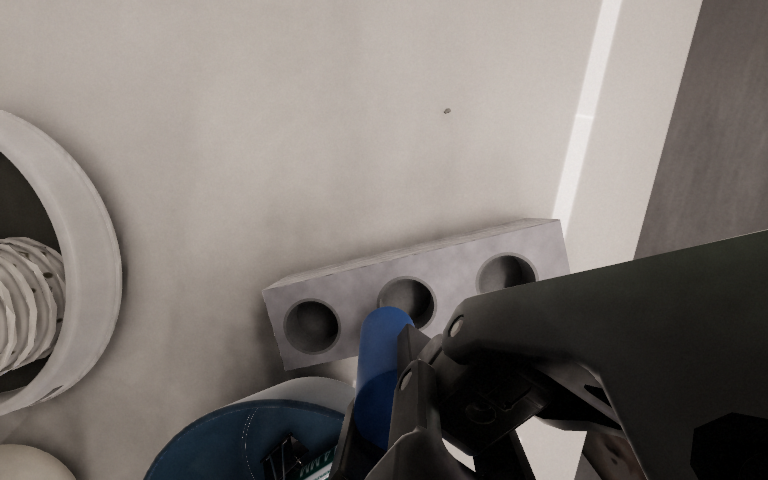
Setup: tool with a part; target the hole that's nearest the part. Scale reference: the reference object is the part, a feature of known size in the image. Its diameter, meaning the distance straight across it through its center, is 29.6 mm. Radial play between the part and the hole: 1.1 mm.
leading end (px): (387, 332)
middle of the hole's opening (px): (406, 305)
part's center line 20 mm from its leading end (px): (390, 350)
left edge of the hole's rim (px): (379, 304)
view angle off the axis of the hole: 19°
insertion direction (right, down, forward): [0.05, -0.10, 0.99]
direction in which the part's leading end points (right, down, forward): [-0.05, -0.10, 0.99]
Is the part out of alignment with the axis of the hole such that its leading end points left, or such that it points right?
left
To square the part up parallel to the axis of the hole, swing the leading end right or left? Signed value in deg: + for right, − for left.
+6
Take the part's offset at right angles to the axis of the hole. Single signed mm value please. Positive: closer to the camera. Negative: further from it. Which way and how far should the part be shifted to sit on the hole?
10.8
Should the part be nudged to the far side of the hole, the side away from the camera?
No
